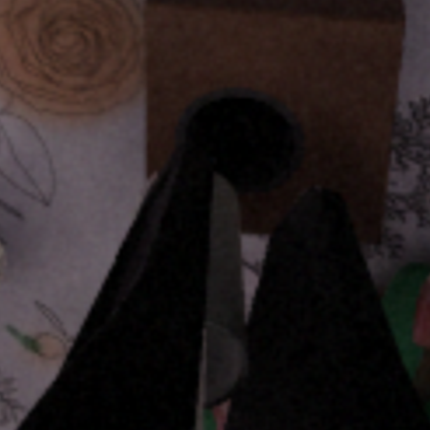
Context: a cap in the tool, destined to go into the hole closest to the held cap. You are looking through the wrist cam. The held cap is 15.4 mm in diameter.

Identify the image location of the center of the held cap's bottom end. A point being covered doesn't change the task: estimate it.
(186, 204)
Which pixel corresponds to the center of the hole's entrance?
(239, 142)
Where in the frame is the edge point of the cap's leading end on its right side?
(237, 208)
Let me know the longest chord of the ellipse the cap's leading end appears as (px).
103
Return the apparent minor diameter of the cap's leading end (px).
82
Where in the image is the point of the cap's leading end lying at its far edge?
(181, 244)
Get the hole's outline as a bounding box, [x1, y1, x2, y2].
[184, 96, 294, 186]
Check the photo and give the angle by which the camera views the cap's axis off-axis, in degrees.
39.6
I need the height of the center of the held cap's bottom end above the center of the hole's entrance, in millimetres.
16
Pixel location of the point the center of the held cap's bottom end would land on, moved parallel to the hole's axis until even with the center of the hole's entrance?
(198, 138)
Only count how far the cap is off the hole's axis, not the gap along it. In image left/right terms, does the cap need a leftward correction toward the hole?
No
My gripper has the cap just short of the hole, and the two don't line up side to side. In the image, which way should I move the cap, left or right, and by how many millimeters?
Right, 7 mm
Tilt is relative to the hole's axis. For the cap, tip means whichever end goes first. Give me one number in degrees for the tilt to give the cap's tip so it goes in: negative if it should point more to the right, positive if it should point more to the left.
-6.7°
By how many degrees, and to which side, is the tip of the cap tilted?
6.7° to the left
